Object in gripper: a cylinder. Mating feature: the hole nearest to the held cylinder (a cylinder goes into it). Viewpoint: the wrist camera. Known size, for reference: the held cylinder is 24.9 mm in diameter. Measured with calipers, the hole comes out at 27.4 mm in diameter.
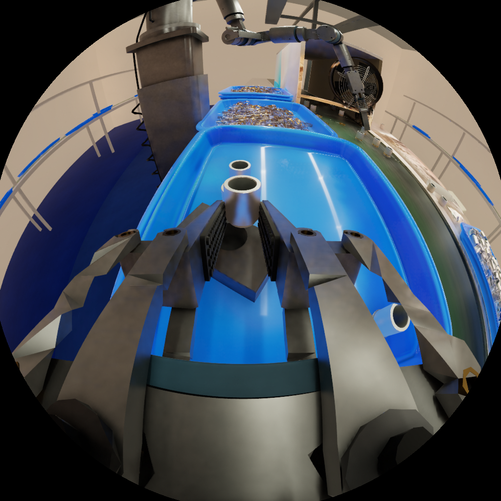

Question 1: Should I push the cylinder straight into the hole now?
Not yet. Swing the cylinder's top 7° toward the viewer, pivoting on its bottom. Move the cylinder 10.3 mm to the left and 6.7 mm toward the viewer. Then guide it straight in.

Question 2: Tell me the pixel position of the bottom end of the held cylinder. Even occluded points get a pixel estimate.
(242, 218)

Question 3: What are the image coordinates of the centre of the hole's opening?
(230, 235)

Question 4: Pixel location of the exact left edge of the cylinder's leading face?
(228, 219)

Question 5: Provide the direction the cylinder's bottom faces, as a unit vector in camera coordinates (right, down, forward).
[-0.03, 0.64, 0.77]

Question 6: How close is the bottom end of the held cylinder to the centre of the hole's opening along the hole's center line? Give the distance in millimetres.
11.7 mm

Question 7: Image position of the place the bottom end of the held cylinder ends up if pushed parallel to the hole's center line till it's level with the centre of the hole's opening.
(242, 228)

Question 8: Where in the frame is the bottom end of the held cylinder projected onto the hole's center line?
(229, 226)

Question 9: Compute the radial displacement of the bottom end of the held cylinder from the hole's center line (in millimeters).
12.3 mm
